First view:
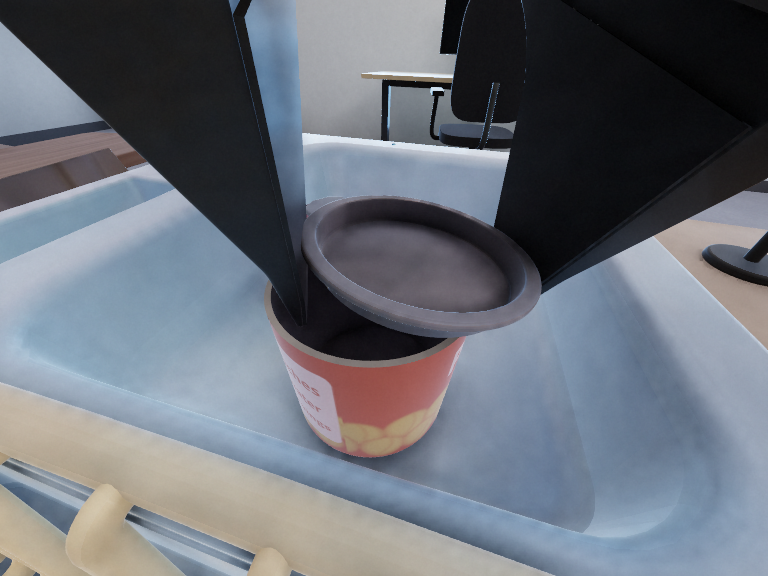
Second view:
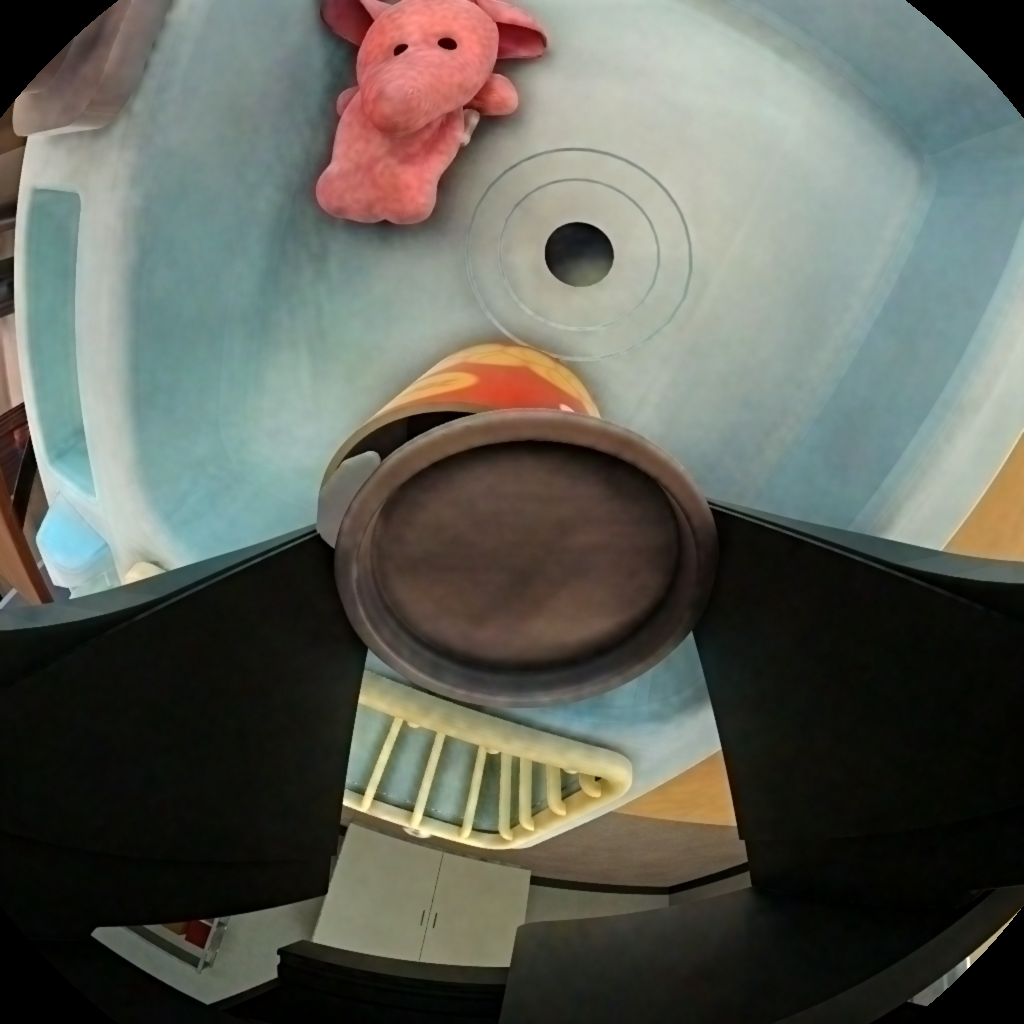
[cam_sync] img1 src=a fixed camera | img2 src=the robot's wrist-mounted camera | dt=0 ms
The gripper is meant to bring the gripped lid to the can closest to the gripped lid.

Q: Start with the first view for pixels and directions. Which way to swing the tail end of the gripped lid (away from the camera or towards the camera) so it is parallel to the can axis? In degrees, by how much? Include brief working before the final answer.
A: Leading end at [415, 264]
10 mm back along its center line: [423, 235]
If it were straight, that would be at [418, 235]
The difference has a component of 0.7 px away from the camera
At about 1.78 px/mm, that's 0.7 / 1.78 = 0.4 mm
Its tail end leans asin(0.4 / 10) = 2° that way, so its leading end points towards the camera
Answer: 2° towards

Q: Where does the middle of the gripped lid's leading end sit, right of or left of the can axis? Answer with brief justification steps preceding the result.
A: Leading end at [415, 264], can at [372, 280]
Gap along the axis ≈ 4.4 mm
Pushed straight in, it lands at [413, 276]
Its miss has a component of 41.0 px right
Scale that way ≈ 3.24 px/mm
Offset = 41.0 / 3.24 = 12.7 mm
Answer: right

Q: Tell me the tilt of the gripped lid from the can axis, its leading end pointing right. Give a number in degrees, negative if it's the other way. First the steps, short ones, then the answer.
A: Leading end at [415, 264]
10 mm back along its center line: [423, 235]
If it were straight, that would be at [418, 235]
The difference has a component of 5.0 px right
At about 3.59 px/mm, that's 5.0 / 3.59 = 1.4 mm
Its tail end leans asin(1.4 / 10) = 8° that way, so its leading end points left
Answer: -8

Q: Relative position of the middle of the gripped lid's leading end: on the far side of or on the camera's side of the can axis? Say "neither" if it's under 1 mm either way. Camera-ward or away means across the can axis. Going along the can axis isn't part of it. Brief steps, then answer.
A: The first view: leading end at [415, 264], can at [372, 280]
The second view: leading end at [527, 571], can at [462, 554]
Let g be the gap along the axis, d the offset away from the first view's camera, and s the offset to the right in the first view
s ≈ 12.7 mm
In the first view it looks 4.9 mm out along the axis: 0.78 g + 0.62 d - 0.06 s = 4.9
In the second view it looks -1.0 mm out along the axis: 0.66 g - 0.75 d - 0.1 s = -1.0
Solving: g = 4.4 mm, d = 3.5 mm
Answer: far side
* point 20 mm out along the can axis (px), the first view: [372, 220]
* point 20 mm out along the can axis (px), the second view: [436, 631]
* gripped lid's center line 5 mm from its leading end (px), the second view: [528, 589]
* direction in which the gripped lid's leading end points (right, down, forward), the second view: [-0.02, -0.54, 0.84]
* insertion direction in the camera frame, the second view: [0.13, -0.54, 0.83]
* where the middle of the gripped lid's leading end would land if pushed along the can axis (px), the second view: [529, 556]

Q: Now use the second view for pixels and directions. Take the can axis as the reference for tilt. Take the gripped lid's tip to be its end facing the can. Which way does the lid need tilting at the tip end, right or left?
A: Right

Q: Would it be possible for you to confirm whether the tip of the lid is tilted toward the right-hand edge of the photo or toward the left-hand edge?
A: It is tilted toward the left-hand edge.

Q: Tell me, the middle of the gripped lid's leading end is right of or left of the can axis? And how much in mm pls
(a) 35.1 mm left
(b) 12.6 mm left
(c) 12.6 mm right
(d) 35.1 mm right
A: c

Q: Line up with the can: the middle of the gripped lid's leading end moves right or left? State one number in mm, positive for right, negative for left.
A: -12.6
